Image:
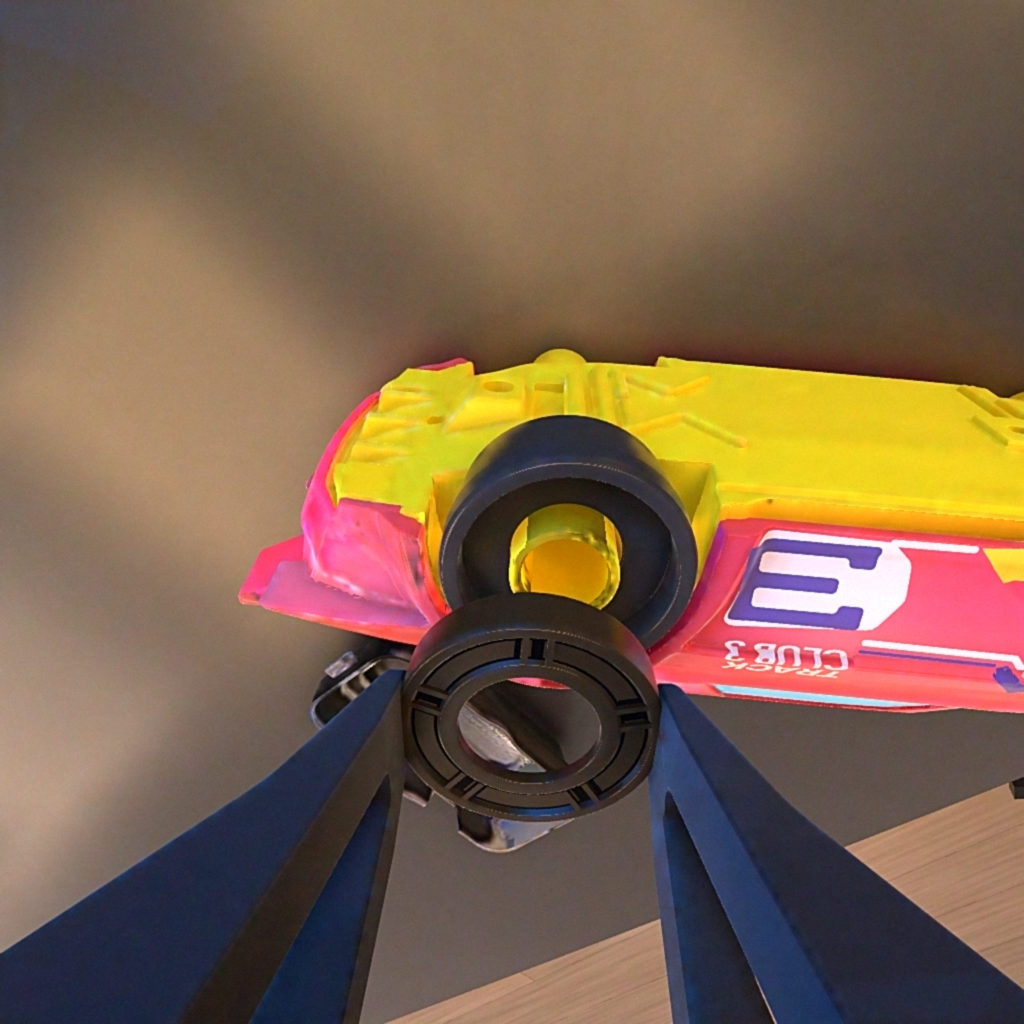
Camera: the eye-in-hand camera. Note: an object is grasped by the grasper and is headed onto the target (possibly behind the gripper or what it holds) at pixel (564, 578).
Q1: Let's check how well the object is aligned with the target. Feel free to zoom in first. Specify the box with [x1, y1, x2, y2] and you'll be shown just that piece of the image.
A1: [400, 500, 780, 880]
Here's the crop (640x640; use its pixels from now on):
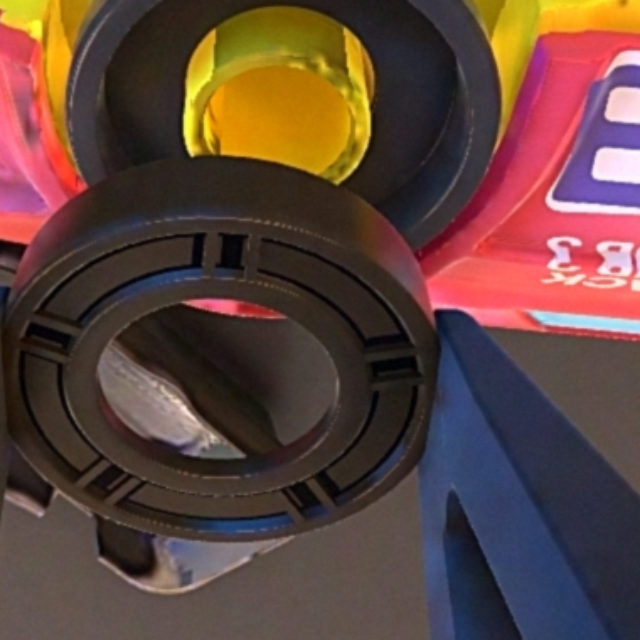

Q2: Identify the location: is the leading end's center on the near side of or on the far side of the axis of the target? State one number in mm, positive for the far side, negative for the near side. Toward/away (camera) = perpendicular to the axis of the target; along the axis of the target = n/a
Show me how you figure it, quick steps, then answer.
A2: Leading end at [219, 323], target at [276, 131]
Gap along the axis ≈ 23.8 mm
Pushed straight on, it lands at [225, 166]
Its miss has a component of 35.3 px to the far side
Scale that way ≈ 7.48 px/mm
Offset = 35.3 / 7.48 = 4.7 mm
=> 4.7

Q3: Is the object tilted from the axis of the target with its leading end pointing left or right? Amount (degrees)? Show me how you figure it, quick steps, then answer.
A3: Leading end at [219, 323]
10 mm back along its center line: [216, 407]
If it were straight, that would be at [216, 409]
The difference has a component of 0.3 px left
At about 11.82 px/mm, that's 0.3 / 11.82 = 0.0 mm
Its rear end leans asin(0.0 / 10) = 0° that way
=> 0 deg

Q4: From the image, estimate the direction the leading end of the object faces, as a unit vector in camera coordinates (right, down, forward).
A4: [0.05, -0.49, 0.87]

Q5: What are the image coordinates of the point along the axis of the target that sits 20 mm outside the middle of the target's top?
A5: [279, 257]

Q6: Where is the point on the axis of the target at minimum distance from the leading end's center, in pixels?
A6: [280, 286]
